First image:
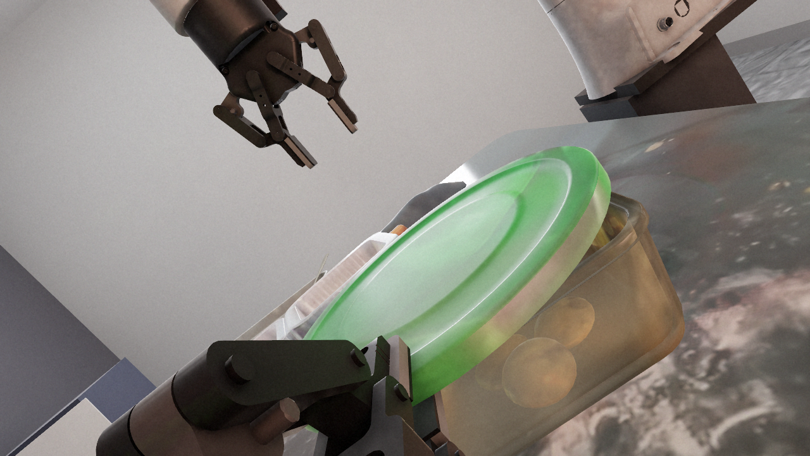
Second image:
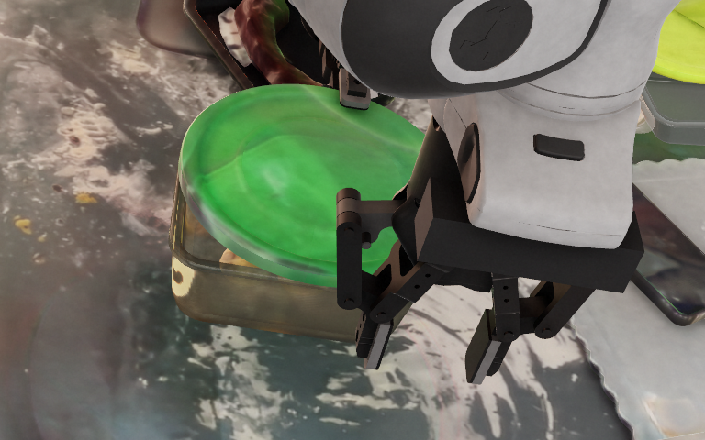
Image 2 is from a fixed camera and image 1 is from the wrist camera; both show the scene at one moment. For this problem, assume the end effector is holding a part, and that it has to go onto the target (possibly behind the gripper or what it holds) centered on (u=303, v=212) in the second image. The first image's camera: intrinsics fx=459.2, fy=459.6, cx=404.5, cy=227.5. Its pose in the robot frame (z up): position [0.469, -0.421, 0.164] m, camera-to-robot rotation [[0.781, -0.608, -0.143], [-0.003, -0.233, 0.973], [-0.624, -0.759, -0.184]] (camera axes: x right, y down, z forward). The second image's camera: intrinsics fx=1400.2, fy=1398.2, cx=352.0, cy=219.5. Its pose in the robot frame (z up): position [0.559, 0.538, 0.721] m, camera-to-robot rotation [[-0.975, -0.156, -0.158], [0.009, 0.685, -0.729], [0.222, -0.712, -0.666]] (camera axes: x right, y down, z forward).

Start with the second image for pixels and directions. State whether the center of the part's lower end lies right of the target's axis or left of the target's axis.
Right
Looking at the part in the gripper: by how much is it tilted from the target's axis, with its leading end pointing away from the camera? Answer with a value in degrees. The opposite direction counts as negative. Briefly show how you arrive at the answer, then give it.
If it were straight, the part would be seen about 49° from end-on
It's seen about 50° from end-on
Its top leans 50 - 49 = 1° away from the camera, so its leading end points towards the camera
So: -1
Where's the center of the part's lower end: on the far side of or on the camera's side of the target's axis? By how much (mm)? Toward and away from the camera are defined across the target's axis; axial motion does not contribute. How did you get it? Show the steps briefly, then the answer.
The second image: leading end at (320, 184), target at (303, 212)
The first image: leading end at (436, 276), target at (465, 283)
Let g be the gap along the axis, d the offset away from the second image's camera, and s the offset to the right in the second image
s ≈ 6.1 mm
In the second image it looks 21.8 mm out along the axis: 0.74 g + 0.67 d = 21.8
In the first image it looks 12.5 mm out along the axis: 0.94 g - 0.34 d + 0.1 s = 12.5
Solving: g = 17.4 mm, d = 13.3 mm
So: Far side, 13.3 mm
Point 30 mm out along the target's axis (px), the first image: (433, 243)
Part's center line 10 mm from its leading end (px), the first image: (425, 262)
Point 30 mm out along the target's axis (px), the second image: (311, 180)
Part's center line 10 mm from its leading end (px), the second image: (323, 173)
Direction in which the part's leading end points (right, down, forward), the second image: [-0.22, 0.72, 0.66]
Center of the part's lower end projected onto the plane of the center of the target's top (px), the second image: (314, 202)
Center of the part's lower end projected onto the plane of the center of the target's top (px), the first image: (456, 299)
